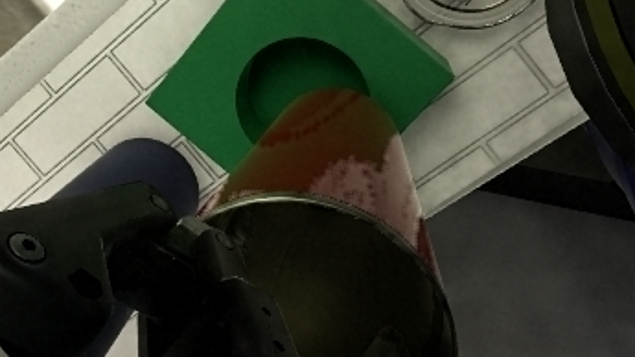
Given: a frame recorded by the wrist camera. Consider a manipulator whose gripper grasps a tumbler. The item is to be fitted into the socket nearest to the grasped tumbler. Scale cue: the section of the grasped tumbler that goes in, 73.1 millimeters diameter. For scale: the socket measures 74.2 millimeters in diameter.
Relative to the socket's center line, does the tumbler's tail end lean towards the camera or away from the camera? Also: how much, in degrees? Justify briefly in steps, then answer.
If it were straight, the tumbler would be seen about 24° from end-on
It's seen about 22° from end-on
Its tail end leans 24 - 22 = 2° towards the camera, so its leading end points away from the camera
Final answer: 2° towards
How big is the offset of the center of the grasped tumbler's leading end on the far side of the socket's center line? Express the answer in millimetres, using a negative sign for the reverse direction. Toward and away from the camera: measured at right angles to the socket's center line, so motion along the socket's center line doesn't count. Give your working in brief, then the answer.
Leading end at (335,150), socket at (301,104)
Gap along the axis ≈ 8.2 mm
Pushed straight in, it lands at (336,143)
Its miss has a component of 26.9 px away from the camera
Scale that way ≈ 1.73 px/mm
Offset = 26.9 / 1.73 = 15.5 mm
Final answer: 15.5
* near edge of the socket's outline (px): (321,40)
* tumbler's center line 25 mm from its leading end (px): (331,169)
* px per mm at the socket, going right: 1.8
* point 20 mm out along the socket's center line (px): (296,117)
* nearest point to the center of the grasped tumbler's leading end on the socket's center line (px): (299,109)
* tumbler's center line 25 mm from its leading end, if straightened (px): (331,171)
